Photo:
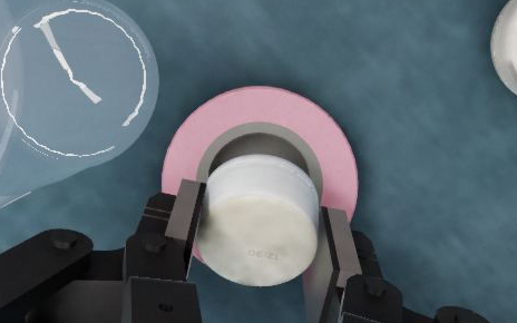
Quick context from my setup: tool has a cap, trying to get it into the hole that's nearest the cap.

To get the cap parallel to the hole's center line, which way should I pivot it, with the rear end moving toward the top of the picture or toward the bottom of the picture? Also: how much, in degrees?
29° up
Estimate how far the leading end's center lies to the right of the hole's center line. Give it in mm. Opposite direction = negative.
0
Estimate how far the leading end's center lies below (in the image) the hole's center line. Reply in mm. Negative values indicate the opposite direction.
0
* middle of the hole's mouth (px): (259, 185)
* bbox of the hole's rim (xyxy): [206, 132, 311, 236]
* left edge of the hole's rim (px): (206, 184)
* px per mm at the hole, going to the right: 3.2
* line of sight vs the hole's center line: 9°
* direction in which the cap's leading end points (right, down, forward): [0.11, -0.55, 0.83]
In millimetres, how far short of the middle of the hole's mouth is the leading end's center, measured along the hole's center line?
Hard to tell when looking along the axis: about 23 to 48 mm. A look from the side would settle it.
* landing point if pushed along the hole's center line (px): (258, 183)
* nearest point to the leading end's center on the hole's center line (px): (260, 202)
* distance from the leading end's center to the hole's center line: 0 mm
